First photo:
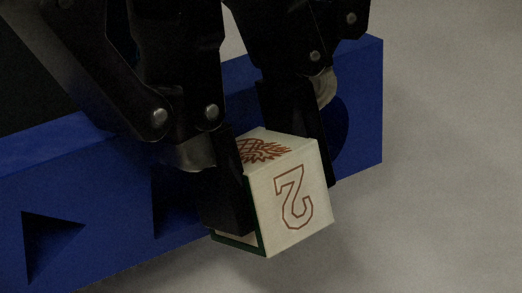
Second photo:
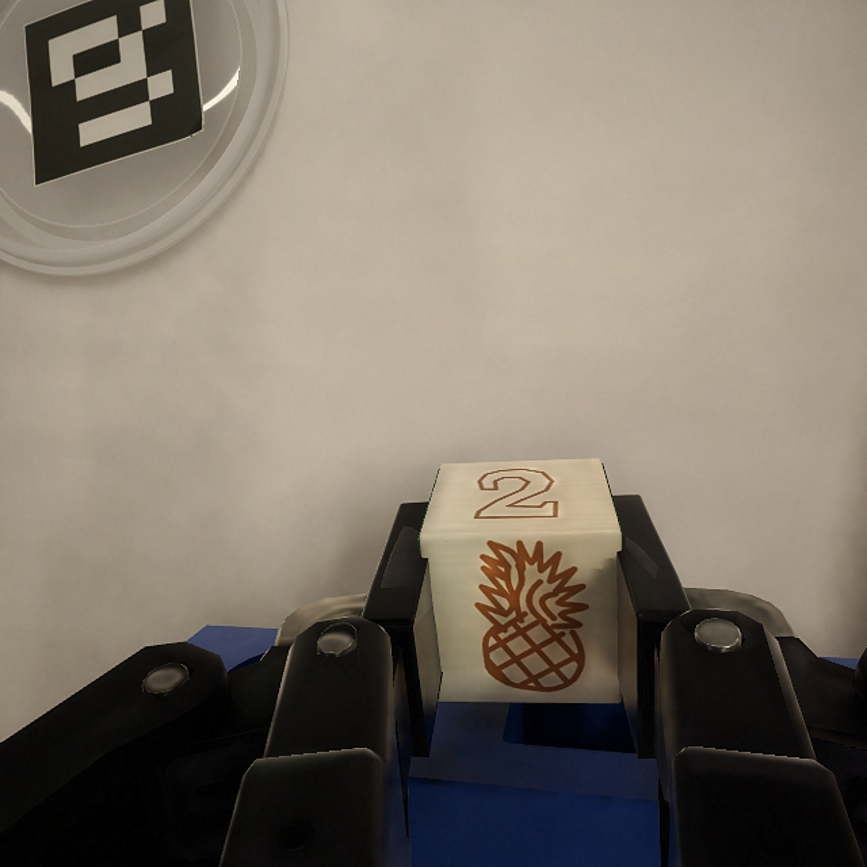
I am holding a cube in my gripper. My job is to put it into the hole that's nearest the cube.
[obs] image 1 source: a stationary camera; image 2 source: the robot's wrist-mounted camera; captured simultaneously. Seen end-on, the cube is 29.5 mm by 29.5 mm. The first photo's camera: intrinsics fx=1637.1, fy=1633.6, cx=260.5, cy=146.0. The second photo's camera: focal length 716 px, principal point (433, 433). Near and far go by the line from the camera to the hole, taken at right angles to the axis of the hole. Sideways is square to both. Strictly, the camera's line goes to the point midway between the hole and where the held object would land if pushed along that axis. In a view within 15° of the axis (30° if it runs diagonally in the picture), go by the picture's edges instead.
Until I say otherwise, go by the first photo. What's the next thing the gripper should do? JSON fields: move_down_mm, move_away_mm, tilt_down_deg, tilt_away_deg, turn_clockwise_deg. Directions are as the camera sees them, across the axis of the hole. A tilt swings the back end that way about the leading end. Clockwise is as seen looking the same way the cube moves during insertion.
{"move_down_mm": 7.5, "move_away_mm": -10.0, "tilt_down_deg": 8, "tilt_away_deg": 7, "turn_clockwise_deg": 5}
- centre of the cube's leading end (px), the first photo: (235, 183)
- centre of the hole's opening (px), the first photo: (189, 184)
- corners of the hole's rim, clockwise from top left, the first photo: (149, 156), (223, 128), (226, 210), (154, 240)
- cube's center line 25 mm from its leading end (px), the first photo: (284, 196)
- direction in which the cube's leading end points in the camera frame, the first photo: [-0.63, -0.15, 0.76]
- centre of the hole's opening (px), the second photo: (600, 699)
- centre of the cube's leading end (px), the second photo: (526, 647)
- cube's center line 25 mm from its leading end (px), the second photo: (520, 517)
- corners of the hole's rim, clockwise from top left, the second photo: (521, 655), (683, 664), (707, 759), (501, 742)
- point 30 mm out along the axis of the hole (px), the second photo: (598, 530)
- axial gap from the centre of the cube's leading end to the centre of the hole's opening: 8.5 mm
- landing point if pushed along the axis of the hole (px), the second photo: (527, 692)
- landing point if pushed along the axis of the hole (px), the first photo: (219, 174)
